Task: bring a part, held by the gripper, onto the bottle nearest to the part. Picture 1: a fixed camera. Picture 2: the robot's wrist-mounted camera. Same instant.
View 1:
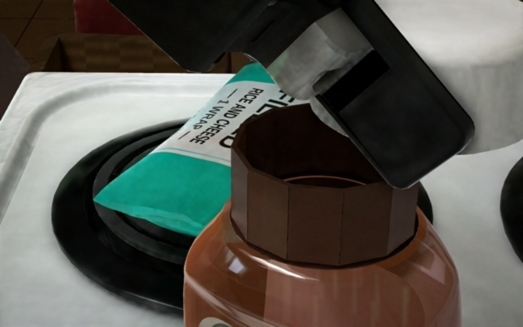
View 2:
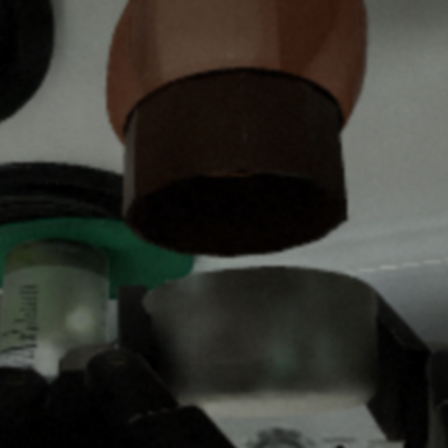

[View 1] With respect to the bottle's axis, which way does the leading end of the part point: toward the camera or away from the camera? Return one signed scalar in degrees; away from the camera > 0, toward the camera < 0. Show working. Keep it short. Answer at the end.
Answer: If it were straight, the part would be seen about 65° from end-on
It's seen about 66° from end-on
Its rear end leans 66 - 65 = 1° away from the camera, so its leading end points toward the camera
=> -1
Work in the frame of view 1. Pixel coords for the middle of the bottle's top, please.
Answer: (327, 142)
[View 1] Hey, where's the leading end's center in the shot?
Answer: (422, 104)
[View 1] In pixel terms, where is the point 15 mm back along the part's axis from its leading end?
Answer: (428, 45)
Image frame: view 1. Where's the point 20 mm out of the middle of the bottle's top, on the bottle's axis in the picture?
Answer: (331, 68)
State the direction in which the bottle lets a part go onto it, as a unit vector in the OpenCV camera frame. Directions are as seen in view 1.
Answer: [-0.01, 0.87, 0.48]
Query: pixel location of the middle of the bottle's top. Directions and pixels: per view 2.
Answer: (234, 220)
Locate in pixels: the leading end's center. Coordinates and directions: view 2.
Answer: (254, 302)
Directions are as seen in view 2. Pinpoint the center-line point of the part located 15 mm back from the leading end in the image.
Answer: (258, 365)
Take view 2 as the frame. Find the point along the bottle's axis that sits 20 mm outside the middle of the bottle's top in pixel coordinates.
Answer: (237, 310)
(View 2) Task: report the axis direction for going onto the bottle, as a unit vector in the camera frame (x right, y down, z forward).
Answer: [0.02, -0.94, 0.35]
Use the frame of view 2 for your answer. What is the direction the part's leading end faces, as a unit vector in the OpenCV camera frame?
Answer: [0.01, -0.94, 0.35]
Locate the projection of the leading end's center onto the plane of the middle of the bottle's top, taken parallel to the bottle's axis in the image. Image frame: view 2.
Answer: (253, 254)
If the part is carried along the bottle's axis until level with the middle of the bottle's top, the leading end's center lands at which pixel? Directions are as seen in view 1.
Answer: (417, 148)
